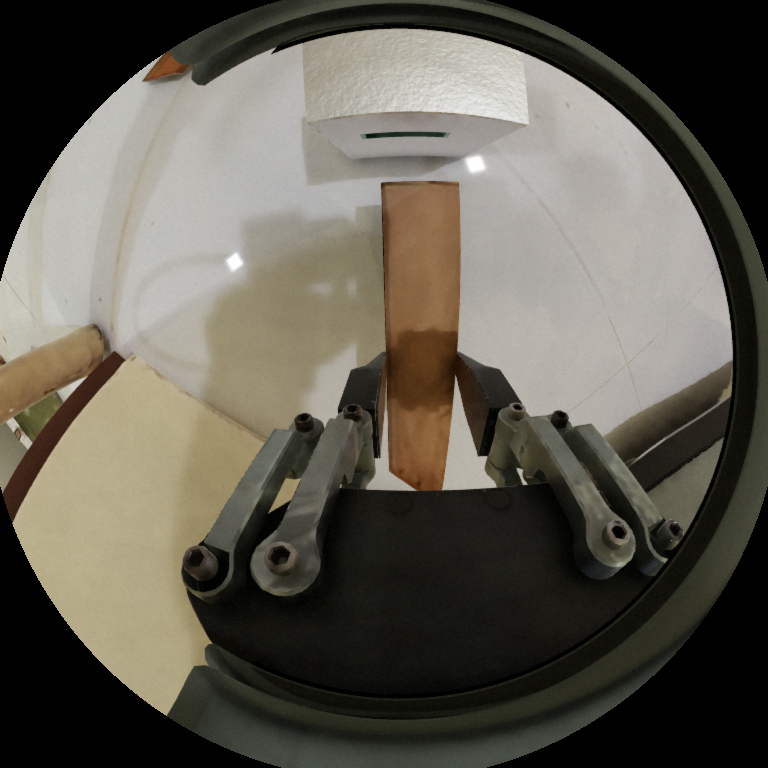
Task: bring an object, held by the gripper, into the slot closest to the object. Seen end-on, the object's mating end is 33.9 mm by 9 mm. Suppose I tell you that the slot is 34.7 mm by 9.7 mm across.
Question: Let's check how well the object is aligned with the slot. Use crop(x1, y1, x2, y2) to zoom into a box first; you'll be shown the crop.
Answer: crop(210, 10, 600, 400)
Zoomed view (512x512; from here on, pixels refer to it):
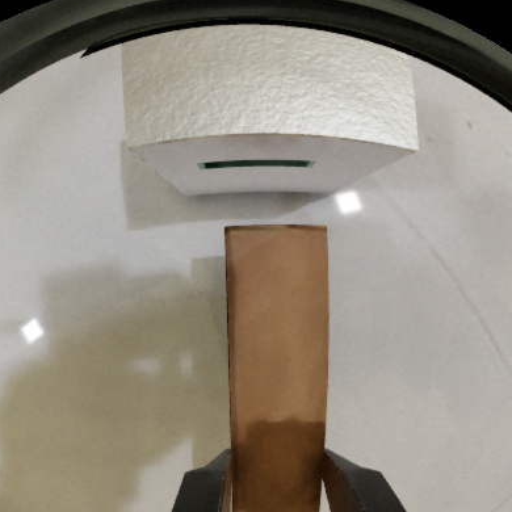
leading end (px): [275, 226]
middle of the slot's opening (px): [256, 163]
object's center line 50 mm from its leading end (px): [278, 365]
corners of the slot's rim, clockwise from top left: [202, 163], [310, 161], [306, 167], [205, 168]
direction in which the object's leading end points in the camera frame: [-0.03, -0.91, -0.41]
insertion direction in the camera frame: [-0.06, -0.79, -0.62]
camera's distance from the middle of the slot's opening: 13.7 cm
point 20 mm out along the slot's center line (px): [259, 215]
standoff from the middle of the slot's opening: 24.0 mm
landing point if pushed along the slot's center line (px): [272, 162]
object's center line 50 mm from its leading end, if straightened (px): [277, 359]
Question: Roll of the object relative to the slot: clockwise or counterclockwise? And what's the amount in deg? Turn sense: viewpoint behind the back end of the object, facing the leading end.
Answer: clockwise, 2°
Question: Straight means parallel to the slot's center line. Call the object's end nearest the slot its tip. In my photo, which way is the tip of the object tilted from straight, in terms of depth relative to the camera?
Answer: Away from the camera
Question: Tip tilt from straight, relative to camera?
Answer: 14° away from the camera.
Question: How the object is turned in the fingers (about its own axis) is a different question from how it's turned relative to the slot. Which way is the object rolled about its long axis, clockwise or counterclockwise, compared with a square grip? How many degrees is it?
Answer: clockwise, 2°
